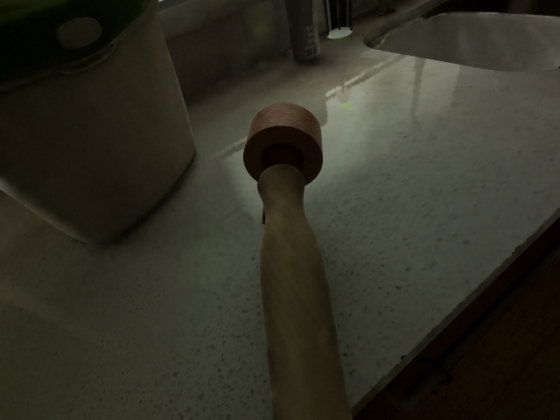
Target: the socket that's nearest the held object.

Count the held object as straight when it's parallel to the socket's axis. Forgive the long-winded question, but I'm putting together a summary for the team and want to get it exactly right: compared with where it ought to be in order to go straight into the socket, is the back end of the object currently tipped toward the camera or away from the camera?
Toward
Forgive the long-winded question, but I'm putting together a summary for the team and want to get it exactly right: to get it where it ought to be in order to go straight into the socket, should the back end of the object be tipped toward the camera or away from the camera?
Away
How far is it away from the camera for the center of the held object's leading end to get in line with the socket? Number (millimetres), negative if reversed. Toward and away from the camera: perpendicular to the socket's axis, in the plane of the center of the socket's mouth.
-2
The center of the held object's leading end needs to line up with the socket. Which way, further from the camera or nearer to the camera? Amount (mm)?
nearer, 2 mm
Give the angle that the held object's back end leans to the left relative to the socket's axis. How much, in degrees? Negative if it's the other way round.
-8
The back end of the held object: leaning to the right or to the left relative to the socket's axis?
right
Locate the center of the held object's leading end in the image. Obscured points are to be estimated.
[280, 180]
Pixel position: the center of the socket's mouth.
[282, 161]
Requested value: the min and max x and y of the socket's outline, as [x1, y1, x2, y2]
[260, 142, 305, 179]
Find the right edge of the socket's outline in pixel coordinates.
[305, 164]
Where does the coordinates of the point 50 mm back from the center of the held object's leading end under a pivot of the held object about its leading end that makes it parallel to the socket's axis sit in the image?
[275, 228]
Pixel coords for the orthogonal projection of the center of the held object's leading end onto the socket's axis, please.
[280, 178]
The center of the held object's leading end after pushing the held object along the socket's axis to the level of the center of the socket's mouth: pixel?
[282, 164]
